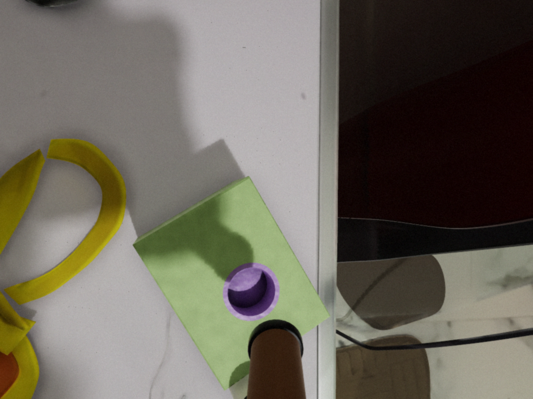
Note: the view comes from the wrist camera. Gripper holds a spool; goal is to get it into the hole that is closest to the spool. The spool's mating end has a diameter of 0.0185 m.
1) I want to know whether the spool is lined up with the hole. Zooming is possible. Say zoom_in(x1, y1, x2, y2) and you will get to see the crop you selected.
zoom_in(150, 189, 360, 399)
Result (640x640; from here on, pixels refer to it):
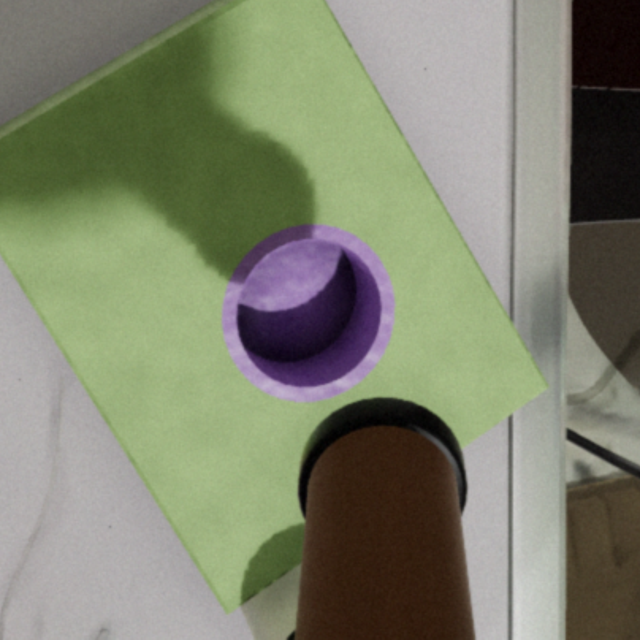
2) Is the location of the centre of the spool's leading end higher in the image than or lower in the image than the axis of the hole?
lower
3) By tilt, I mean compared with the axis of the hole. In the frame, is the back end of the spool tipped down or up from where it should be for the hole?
down
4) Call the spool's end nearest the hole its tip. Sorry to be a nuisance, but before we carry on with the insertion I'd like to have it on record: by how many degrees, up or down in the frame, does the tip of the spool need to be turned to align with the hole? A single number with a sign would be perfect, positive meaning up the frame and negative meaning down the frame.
-14°
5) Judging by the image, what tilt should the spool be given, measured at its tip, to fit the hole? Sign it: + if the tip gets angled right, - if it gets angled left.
-13°
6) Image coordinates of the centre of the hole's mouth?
(309, 312)
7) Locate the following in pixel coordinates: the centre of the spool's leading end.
(382, 469)
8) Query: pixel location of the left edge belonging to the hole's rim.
(236, 316)
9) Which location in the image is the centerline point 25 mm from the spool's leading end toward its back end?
(388, 618)
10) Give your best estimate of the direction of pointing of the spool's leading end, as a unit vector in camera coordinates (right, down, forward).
[0.00, -0.23, 0.97]
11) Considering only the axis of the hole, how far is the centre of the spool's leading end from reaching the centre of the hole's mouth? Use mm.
41.8 mm
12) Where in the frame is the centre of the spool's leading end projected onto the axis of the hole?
(386, 388)
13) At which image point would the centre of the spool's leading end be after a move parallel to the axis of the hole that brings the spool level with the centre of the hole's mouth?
(306, 376)
